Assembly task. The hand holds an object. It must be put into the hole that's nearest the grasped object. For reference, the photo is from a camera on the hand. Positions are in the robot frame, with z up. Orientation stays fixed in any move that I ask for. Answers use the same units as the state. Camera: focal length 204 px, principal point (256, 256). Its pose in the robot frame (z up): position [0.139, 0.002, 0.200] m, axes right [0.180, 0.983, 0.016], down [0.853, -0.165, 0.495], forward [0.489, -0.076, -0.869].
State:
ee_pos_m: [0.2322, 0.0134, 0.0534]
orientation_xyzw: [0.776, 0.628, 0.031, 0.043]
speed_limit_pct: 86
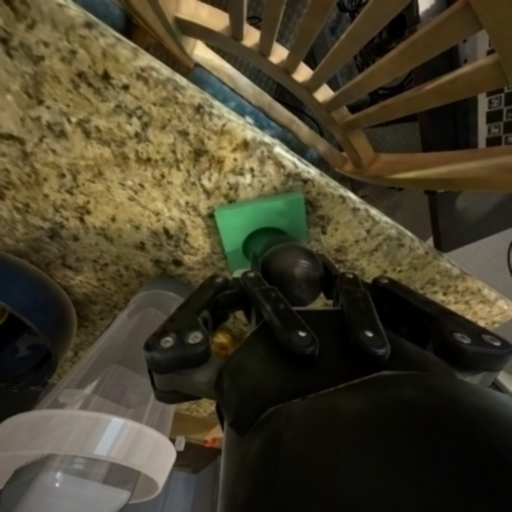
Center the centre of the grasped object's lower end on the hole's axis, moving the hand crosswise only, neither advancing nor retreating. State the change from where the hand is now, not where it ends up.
[0.0020, -0.0136, 0.0000]
